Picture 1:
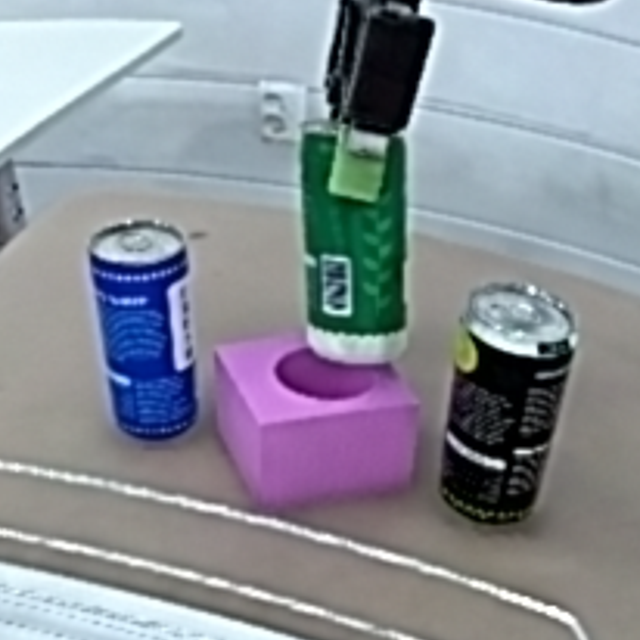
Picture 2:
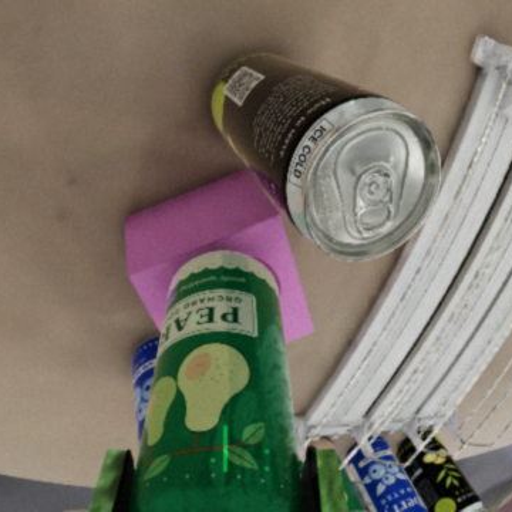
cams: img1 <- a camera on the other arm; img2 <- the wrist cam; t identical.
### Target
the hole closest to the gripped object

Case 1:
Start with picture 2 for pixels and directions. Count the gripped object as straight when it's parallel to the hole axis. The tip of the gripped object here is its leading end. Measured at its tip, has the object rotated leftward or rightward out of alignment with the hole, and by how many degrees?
Rightward, 14°
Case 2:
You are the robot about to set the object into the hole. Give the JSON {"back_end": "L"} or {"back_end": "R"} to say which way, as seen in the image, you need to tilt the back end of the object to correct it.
{"back_end": "R"}
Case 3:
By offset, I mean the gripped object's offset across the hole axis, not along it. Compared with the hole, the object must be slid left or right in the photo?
Right
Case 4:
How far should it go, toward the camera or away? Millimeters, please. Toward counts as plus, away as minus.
-17.9 mm
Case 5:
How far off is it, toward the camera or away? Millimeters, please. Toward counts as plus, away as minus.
+17.9 mm
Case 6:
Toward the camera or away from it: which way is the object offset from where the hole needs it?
Toward
